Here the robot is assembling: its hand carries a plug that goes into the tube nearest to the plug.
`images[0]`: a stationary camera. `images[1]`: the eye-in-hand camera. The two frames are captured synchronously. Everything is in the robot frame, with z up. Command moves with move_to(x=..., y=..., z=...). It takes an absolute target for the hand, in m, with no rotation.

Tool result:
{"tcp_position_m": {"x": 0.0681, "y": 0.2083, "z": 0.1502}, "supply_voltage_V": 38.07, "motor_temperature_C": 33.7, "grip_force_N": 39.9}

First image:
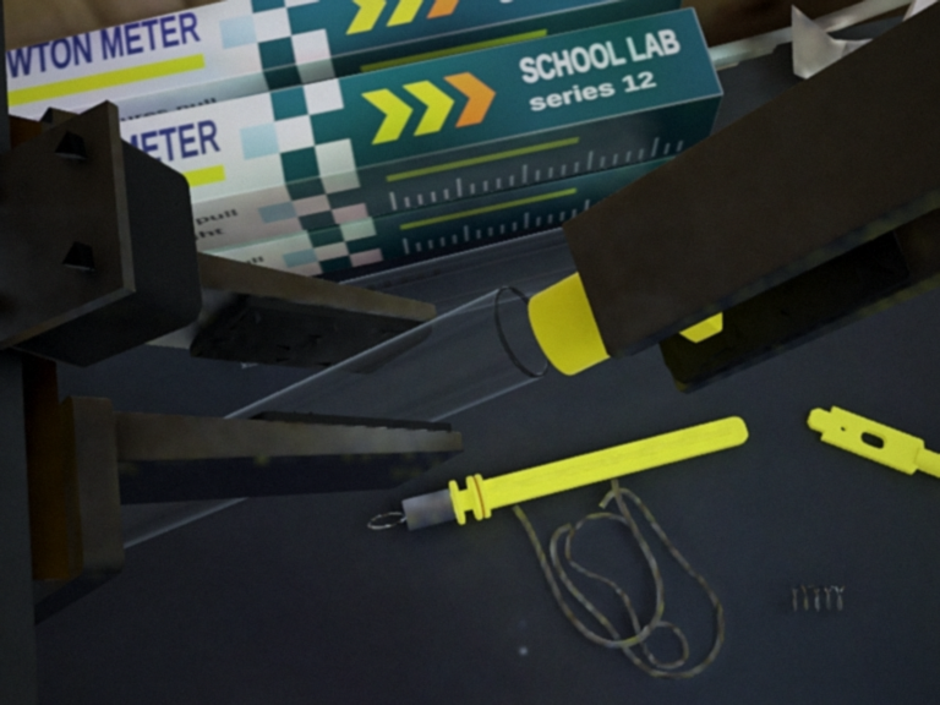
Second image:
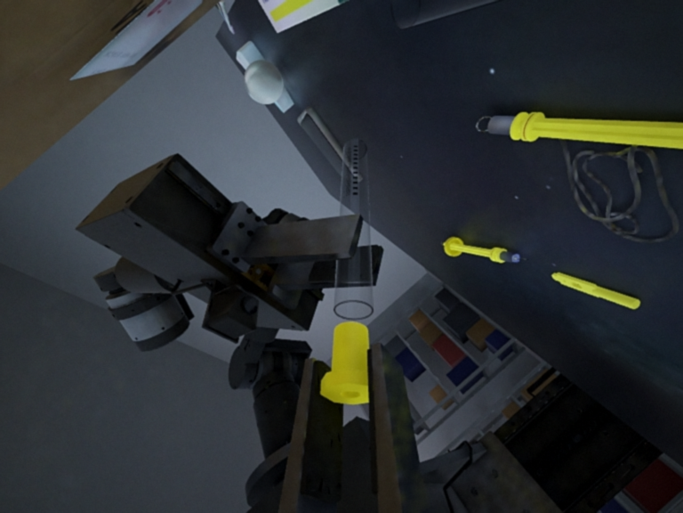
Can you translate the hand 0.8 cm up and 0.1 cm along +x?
move_to(x=0.0691, y=0.2083, z=0.1582)
